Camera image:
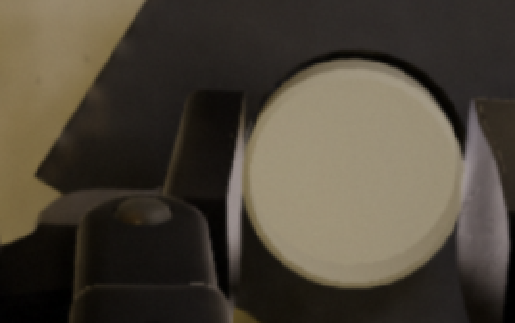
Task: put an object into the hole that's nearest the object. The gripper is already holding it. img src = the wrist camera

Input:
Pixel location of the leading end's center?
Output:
x=351, y=162
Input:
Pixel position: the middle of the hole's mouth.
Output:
x=355, y=162
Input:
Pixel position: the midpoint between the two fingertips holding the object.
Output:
x=352, y=174
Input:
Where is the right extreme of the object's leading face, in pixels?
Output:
x=456, y=162
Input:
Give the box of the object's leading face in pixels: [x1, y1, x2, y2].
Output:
[248, 59, 456, 264]
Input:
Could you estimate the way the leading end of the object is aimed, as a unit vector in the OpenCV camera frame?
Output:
[0.07, -0.09, 0.99]
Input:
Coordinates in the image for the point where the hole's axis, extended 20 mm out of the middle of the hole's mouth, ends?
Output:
x=363, y=164
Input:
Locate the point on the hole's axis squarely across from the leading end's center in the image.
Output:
x=357, y=162
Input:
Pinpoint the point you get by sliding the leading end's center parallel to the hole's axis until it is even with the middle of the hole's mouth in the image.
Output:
x=350, y=161
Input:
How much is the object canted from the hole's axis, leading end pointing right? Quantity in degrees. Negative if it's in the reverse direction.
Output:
2
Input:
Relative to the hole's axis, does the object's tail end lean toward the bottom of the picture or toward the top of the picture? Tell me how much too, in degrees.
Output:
down, 9°
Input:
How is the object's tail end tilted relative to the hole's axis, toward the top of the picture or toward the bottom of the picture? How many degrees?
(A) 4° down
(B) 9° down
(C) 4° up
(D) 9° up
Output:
B
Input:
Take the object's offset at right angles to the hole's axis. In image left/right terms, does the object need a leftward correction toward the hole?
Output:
No
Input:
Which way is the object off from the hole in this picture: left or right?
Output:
left
